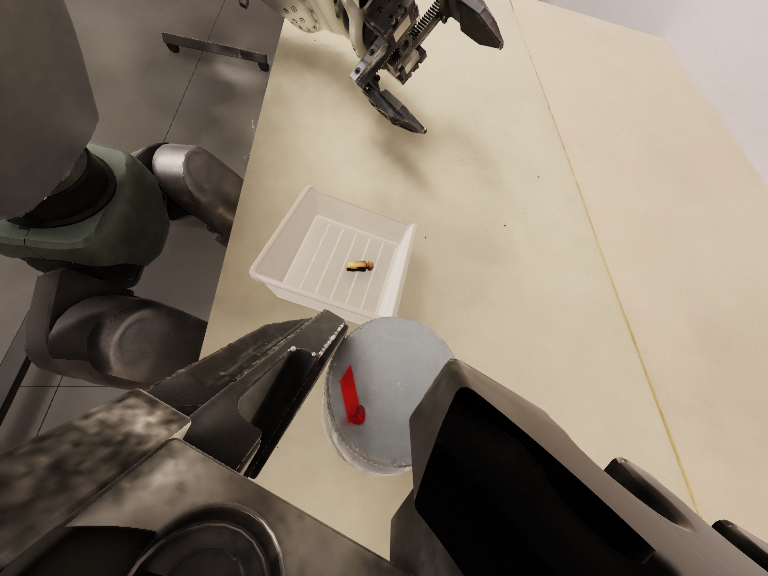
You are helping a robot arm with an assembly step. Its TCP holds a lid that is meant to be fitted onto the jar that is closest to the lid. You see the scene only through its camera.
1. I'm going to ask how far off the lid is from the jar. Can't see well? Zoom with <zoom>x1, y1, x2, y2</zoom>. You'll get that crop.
<zoom>240, 270, 500, 530</zoom>
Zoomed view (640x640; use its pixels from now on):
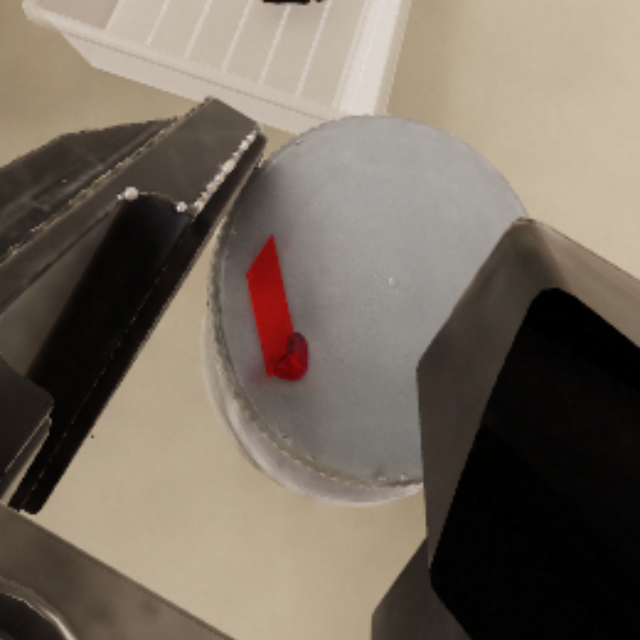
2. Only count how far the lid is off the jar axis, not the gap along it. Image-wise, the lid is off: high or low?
High
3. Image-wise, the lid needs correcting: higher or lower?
Lower
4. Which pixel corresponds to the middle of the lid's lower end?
(375, 284)
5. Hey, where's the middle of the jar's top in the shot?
(368, 340)
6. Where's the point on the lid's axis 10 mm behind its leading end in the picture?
(394, 280)
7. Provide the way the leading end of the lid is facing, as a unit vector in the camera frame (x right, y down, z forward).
[-0.24, 0.38, 0.89]
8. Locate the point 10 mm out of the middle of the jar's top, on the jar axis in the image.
(383, 342)
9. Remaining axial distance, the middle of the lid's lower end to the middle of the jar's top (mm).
Unclear from nearly end-on: roughly 0 to 7 mm. A side view would settle it.
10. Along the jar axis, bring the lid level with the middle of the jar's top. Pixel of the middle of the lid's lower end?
(369, 286)
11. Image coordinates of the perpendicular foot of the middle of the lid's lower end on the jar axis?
(375, 341)
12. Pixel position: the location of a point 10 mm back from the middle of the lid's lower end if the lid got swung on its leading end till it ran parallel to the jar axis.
(391, 281)
